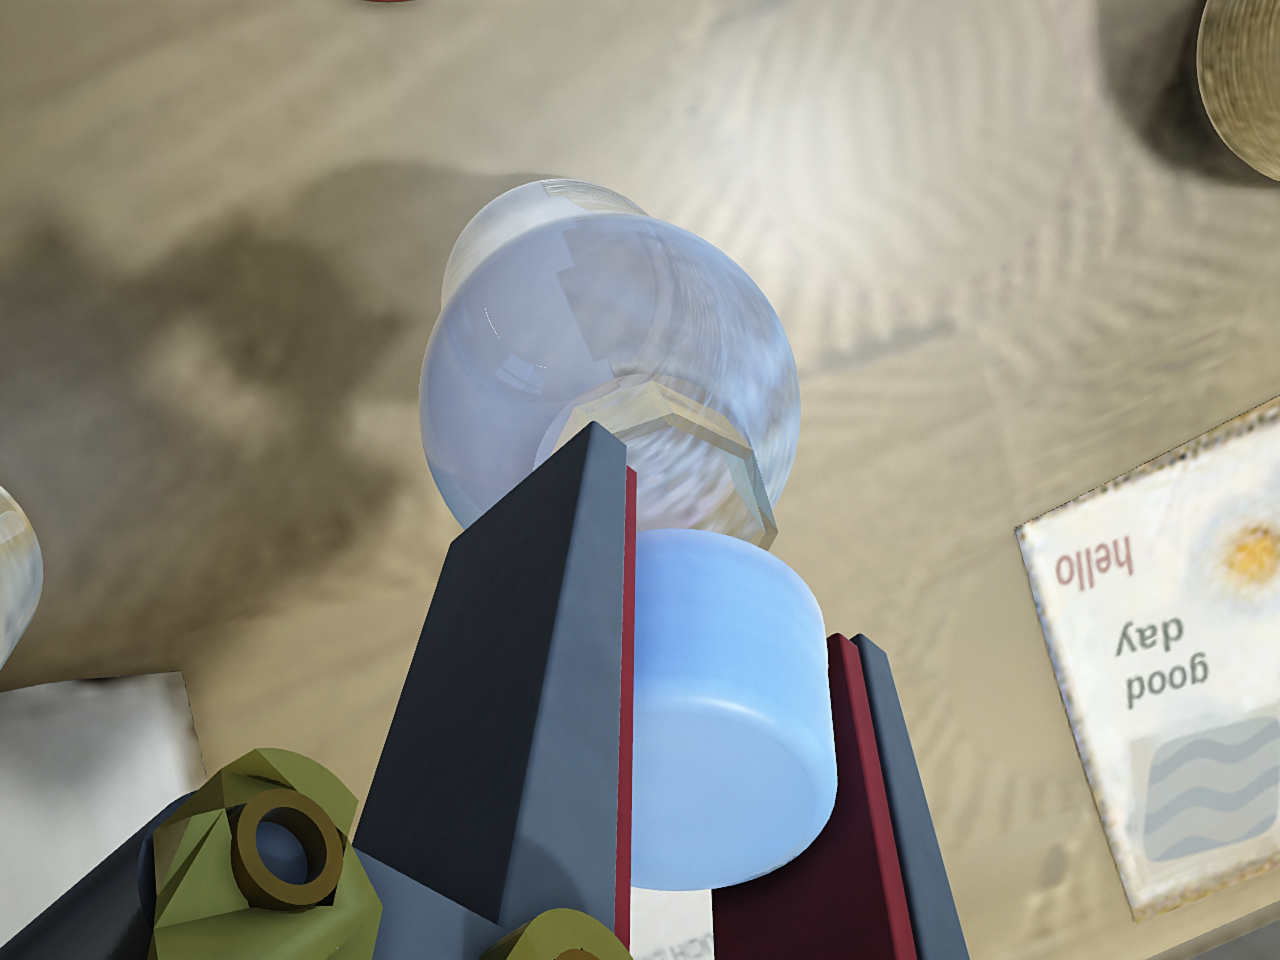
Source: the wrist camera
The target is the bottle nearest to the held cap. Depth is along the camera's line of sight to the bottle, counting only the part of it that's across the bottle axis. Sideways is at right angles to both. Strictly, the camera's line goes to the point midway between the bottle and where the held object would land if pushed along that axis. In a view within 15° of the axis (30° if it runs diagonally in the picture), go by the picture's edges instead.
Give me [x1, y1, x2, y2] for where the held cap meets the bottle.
[340, 240, 930, 830]
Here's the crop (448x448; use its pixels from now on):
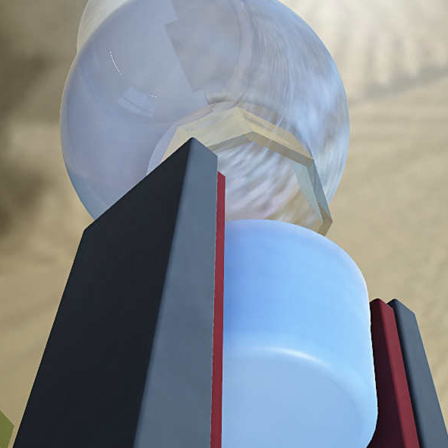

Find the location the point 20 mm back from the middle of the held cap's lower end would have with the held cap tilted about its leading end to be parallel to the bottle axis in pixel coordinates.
(279, 363)

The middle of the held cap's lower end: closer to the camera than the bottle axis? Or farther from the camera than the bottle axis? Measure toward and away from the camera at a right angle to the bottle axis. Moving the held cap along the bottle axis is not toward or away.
Farther

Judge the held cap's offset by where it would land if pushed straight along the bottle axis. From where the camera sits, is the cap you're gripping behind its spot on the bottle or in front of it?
Behind

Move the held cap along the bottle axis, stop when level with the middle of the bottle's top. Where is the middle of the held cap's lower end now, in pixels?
(246, 275)

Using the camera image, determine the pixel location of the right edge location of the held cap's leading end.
(365, 277)

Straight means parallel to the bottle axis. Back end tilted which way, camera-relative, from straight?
Away from the camera.

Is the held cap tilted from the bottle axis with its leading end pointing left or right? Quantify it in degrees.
Right, 16 deg

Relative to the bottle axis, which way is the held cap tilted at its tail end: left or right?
Left

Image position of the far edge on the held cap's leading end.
(293, 368)

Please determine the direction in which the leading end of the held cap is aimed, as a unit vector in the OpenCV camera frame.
[0.04, -0.62, 0.78]

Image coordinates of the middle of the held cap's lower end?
(255, 299)

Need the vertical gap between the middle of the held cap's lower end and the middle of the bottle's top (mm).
9 mm

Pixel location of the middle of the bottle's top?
(245, 218)
